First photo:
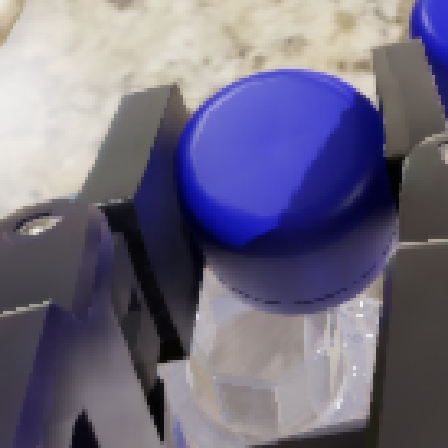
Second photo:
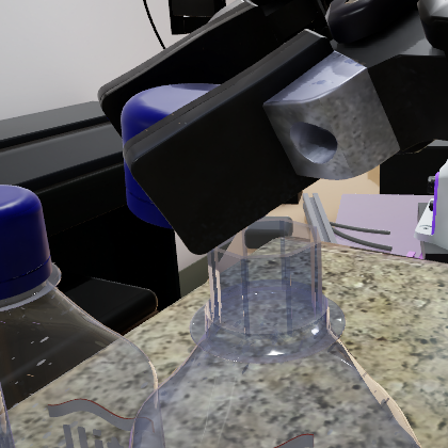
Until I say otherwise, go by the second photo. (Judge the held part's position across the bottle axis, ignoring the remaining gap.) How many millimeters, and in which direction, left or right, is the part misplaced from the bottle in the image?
12 mm, left
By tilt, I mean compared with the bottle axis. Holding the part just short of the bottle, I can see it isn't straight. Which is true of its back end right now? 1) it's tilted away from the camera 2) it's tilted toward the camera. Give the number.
2
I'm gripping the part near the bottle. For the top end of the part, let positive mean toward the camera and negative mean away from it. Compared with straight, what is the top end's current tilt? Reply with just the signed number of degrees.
6
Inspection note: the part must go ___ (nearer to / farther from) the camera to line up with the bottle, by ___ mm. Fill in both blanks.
Nearer to, 4 mm
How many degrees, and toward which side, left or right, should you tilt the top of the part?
4 degrees, left
